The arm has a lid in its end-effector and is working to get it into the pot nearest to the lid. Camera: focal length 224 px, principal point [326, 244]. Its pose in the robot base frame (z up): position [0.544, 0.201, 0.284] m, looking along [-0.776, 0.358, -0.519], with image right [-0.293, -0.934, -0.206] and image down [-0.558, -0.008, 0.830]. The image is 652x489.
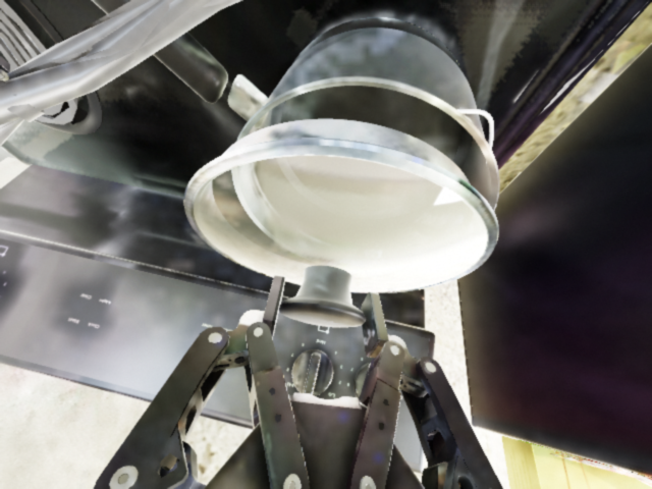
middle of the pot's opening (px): [349, 217]
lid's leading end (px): [336, 228]
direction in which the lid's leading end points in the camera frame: [0.13, -0.89, 0.44]
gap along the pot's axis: 13.8 mm
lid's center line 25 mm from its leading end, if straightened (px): [330, 254]
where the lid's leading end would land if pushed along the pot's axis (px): [339, 215]
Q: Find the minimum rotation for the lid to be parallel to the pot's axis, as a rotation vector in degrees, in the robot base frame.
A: [-2, 6, 0]
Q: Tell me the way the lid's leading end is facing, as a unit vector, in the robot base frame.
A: [0.11, 0.04, -0.99]
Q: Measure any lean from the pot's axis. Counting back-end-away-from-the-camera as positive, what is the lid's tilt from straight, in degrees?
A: 5.1 degrees
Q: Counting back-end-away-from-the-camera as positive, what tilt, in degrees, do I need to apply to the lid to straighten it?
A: -5.1 degrees
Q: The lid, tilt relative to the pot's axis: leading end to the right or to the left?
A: left
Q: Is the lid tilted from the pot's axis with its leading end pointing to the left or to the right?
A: left
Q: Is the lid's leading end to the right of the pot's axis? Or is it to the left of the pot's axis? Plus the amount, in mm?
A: 9.0 mm left
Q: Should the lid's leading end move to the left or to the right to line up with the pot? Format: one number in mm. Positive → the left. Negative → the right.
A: -9.0
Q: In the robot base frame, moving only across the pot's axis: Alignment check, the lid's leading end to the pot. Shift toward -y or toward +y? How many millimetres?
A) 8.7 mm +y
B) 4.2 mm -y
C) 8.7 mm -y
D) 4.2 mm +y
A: C
